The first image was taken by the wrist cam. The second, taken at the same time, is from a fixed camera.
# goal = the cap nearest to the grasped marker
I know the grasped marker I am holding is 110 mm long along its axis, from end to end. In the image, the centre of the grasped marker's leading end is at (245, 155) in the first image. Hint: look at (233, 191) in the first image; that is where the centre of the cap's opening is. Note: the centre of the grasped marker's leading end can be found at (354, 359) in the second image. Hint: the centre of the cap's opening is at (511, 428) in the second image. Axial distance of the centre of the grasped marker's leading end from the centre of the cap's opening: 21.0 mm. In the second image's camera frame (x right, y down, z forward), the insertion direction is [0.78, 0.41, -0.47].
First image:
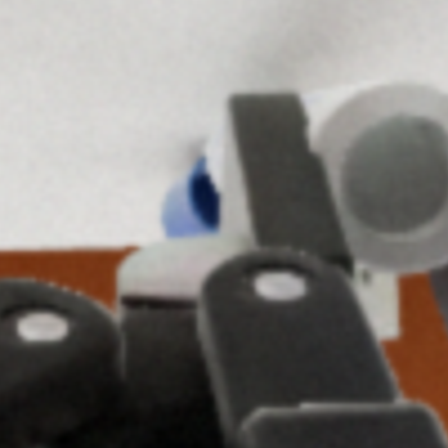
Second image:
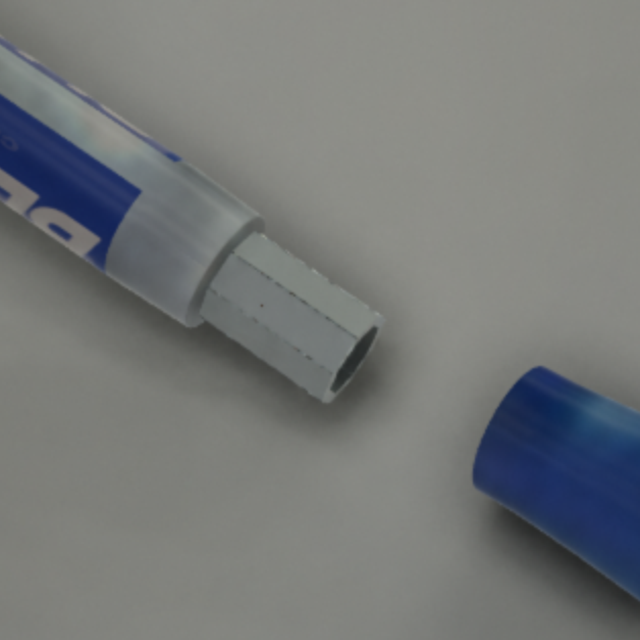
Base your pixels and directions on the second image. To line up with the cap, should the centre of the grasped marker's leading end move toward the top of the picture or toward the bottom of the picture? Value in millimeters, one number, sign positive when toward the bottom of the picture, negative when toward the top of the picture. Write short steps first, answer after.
Leading end at (354, 359), cap at (511, 428)
Gap along the axis ≈ 21.0 mm
Pushed straight in, it lands at (504, 444)
Its miss has a component of 17.9 px toward the bottom of the picture
Scale that way ≈ 8.93 px/mm
Offset = 17.9 / 8.93 = 2.0 mm
=> -2.0
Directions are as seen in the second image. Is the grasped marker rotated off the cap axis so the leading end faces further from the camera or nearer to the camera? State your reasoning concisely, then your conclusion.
Leading end at (354, 359)
50 mm back along its center line: (26, 135)
If it were straight, that would be at (45, 184)
The difference has a component of 50.5 px nearer to the camera
At about 4.47 px/mm, that's 50.5 / 4.47 = 11.3 mm
Its back end leans asin(11.3 / 50) = 13° that way, so its leading end points further from the camera
=> further
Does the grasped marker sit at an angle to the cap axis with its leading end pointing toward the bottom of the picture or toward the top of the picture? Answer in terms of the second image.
down
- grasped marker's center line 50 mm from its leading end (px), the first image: (297, 162)
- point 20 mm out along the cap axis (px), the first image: (254, 165)
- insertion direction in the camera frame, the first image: [-0.08, 0.21, 0.98]
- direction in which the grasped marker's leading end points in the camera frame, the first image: [-0.04, -0.03, 1.00]
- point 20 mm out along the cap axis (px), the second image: (368, 348)
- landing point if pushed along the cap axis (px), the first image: (224, 183)
